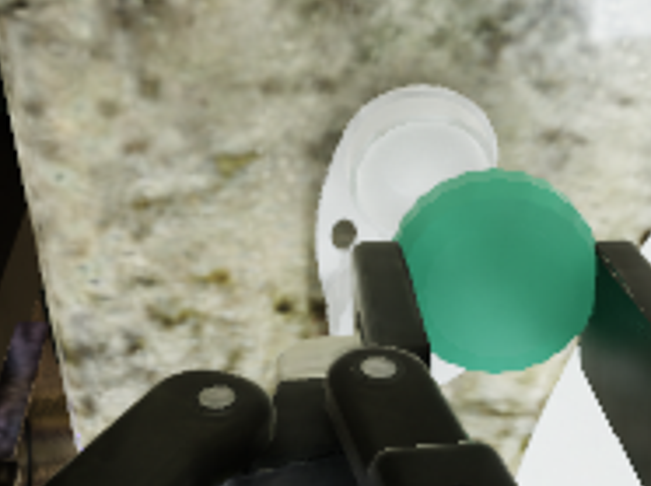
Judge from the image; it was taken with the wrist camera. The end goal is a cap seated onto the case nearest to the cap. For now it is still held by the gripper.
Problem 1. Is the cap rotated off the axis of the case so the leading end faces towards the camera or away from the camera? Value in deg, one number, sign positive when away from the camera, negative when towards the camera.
11
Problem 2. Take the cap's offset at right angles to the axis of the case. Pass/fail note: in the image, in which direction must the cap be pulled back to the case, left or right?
Left
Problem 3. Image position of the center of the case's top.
(423, 181)
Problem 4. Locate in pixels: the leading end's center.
(490, 263)
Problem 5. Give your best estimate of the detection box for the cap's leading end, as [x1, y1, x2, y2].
[387, 166, 595, 355]
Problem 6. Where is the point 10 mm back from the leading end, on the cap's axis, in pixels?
(498, 291)
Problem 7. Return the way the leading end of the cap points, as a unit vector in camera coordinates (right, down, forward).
[0.07, -0.31, 0.95]
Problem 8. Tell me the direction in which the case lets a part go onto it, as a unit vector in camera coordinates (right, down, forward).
[-0.01, -0.47, 0.88]
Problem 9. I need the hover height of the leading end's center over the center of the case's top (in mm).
29.8 mm
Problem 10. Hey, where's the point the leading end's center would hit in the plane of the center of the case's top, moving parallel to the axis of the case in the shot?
(458, 172)
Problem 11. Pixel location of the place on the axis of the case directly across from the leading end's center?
(449, 273)
